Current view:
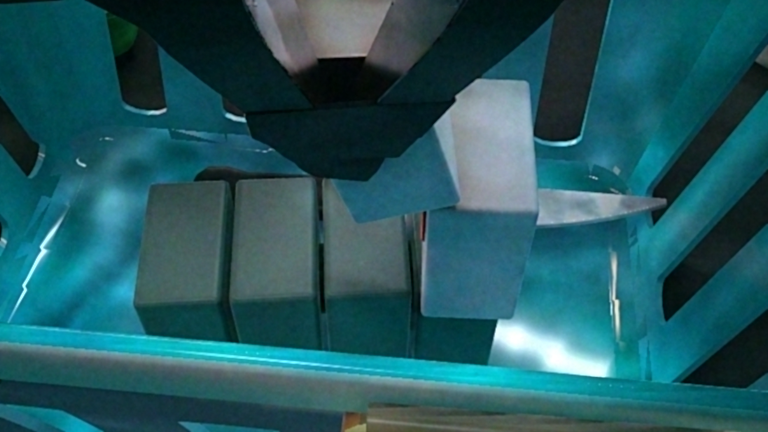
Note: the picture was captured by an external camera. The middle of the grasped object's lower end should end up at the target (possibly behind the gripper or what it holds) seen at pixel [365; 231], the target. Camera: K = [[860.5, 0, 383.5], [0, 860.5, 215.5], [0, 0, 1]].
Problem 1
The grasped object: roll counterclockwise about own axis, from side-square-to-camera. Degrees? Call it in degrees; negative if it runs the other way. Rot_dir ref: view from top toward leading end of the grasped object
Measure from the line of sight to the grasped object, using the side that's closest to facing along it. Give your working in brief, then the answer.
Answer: Across its leading end, its midline runs from (352, 153) to (452, 131)
Square to the camera, that would run from (354, 163) to (450, 122)
So it's rolled about 14° clockwise
So: -14
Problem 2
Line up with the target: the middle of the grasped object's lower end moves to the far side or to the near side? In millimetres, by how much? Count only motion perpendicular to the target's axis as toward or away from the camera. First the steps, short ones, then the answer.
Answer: Leading end at (402, 142), target at (365, 231)
Gap along the axis ≈ 38.6 mm
Pushed straight on, it lands at (397, 255)
Its miss has a component of 23.5 px to the near side
Scale that way ≈ 3.5 px/mm
Offset = 23.5 / 3.5 = 6.7 mm
So: 6.7 mm to the far side
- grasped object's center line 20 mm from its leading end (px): (373, 74)
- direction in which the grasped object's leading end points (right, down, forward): [0.27, 0.53, 0.80]
